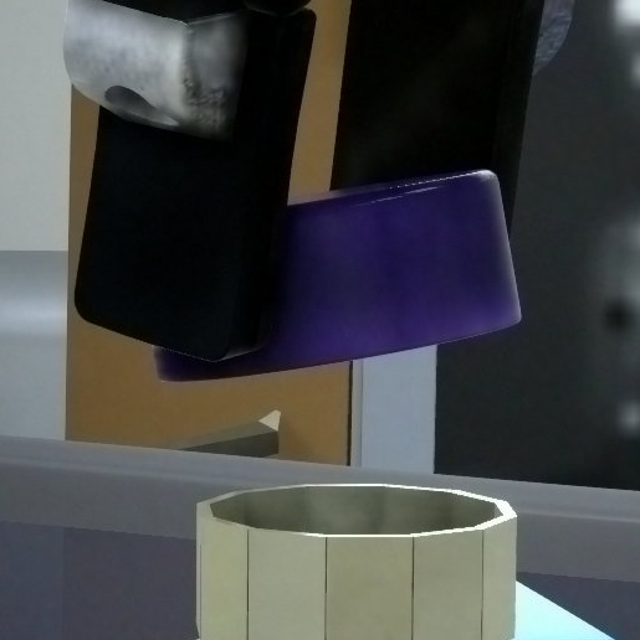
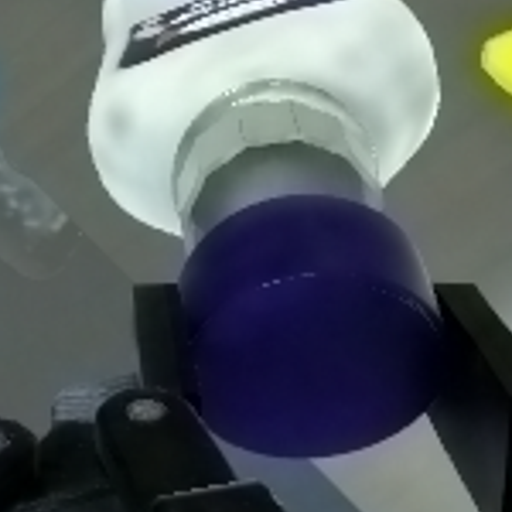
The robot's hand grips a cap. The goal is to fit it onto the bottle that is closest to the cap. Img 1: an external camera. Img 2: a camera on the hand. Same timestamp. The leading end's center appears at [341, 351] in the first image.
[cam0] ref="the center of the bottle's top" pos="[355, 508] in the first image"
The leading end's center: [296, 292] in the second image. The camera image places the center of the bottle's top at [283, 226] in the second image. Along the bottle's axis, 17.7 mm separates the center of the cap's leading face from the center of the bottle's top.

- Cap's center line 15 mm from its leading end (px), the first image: [318, 220]
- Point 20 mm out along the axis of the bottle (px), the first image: [357, 333]
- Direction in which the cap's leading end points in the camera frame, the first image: [0.17, 0.98, 0.06]
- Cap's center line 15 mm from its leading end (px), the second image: [312, 362]
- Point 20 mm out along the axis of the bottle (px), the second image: [297, 289]
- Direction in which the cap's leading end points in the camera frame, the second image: [-0.01, -0.58, 0.81]
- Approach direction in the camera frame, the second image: [0.04, -0.42, 0.91]
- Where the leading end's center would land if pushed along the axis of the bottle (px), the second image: [284, 236]
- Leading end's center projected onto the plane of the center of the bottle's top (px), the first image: [338, 507]

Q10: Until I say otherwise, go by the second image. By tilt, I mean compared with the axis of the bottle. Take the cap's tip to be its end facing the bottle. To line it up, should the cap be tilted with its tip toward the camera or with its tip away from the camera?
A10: Tilt it 11° with its tip away from the camera.

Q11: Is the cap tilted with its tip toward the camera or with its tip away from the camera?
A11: It's tilted 11° with its tip toward the camera.

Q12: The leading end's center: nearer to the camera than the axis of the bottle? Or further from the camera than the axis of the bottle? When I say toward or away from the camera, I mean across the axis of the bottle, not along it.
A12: Further

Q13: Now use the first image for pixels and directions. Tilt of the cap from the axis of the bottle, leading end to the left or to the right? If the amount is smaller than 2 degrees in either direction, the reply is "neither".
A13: Right
